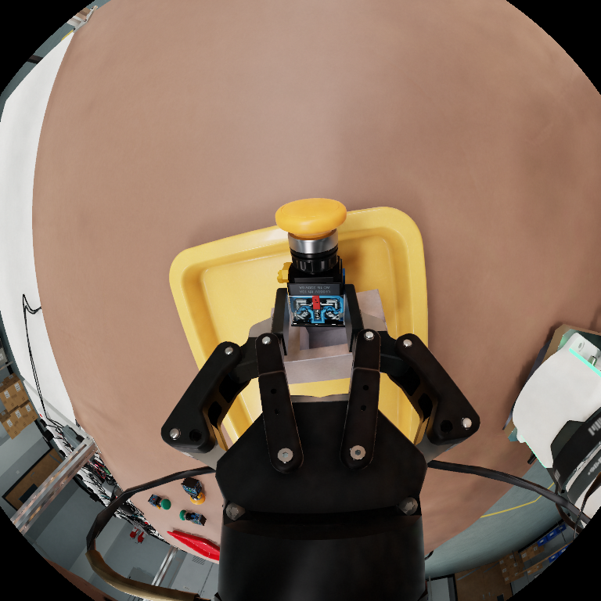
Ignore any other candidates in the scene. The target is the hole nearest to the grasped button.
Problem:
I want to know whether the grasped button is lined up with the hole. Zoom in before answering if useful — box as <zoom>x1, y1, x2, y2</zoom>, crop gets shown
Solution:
<zoom>210, 170, 470, 430</zoom>
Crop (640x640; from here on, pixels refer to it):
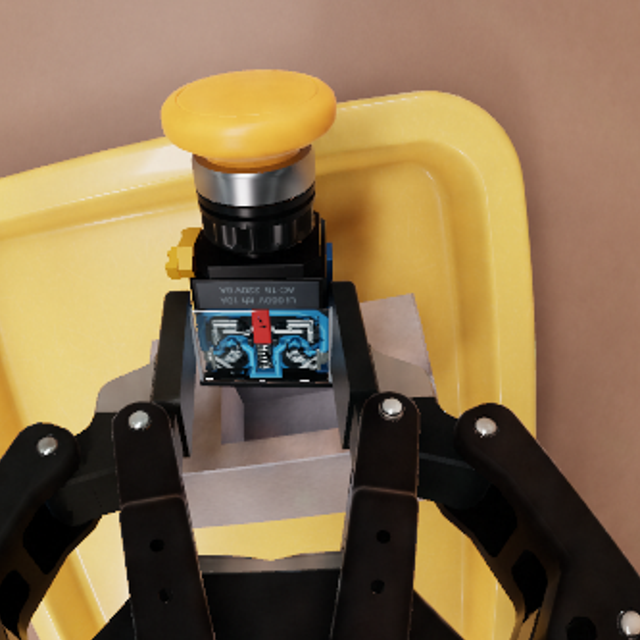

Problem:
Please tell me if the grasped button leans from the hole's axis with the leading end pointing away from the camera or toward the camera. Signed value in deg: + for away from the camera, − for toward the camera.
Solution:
-8

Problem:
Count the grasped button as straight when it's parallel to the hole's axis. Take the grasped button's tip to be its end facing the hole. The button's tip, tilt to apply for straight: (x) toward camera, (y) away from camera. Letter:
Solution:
y

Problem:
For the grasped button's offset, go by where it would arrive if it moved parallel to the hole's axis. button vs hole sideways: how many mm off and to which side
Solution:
1.7 mm, right

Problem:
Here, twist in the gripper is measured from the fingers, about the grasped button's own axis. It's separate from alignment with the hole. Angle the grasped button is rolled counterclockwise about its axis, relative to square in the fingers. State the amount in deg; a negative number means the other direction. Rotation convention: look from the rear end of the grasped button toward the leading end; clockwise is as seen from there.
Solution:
-7

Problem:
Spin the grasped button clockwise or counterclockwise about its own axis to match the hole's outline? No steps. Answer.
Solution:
Counterclockwise

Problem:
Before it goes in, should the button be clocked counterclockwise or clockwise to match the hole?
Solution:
counterclockwise

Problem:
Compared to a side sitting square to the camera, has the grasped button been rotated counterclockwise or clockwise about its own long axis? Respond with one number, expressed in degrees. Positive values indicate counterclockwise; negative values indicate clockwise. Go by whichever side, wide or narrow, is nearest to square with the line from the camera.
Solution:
-7

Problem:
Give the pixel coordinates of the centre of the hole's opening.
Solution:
[280, 393]

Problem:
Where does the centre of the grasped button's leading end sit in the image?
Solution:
[269, 352]

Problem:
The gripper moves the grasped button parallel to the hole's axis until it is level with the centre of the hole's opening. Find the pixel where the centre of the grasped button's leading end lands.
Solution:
[285, 392]
